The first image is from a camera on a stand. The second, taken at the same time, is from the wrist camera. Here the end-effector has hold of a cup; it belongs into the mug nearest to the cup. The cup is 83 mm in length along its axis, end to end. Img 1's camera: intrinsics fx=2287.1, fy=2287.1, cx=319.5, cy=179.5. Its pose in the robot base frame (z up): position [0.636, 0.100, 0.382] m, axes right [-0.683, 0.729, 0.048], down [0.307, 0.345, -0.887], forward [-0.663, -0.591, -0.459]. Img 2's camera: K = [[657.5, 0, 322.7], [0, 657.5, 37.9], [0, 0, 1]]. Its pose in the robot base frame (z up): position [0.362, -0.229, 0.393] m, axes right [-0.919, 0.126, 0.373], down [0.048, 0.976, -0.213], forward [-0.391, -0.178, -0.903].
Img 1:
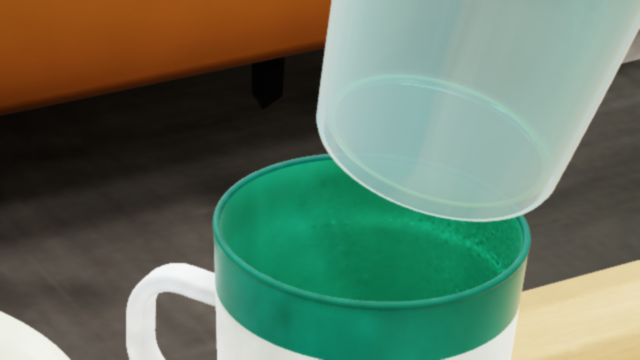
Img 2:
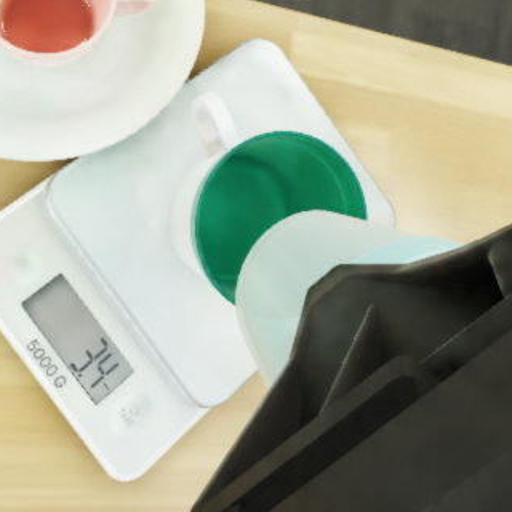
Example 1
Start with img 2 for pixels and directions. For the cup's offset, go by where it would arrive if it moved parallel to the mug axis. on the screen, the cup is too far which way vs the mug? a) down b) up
a

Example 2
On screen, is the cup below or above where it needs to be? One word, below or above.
below

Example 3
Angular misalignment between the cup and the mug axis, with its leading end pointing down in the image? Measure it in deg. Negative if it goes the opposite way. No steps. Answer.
-11

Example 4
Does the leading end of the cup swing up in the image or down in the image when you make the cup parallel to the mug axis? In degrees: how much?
11° down

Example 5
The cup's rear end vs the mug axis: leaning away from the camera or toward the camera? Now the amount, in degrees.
7° away

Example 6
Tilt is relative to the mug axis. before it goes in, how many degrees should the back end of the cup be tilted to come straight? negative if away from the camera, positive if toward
+7°
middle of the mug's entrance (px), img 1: [371, 223]
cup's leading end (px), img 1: [435, 149]
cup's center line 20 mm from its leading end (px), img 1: [459, 75]
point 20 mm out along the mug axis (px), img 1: [376, 147]
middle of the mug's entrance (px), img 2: [286, 221]
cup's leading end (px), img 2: [306, 285]
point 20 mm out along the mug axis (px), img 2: [302, 223]
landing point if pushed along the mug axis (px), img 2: [281, 276]
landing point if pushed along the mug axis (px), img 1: [426, 262]

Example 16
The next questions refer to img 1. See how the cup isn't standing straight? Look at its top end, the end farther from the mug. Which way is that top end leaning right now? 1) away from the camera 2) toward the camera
2
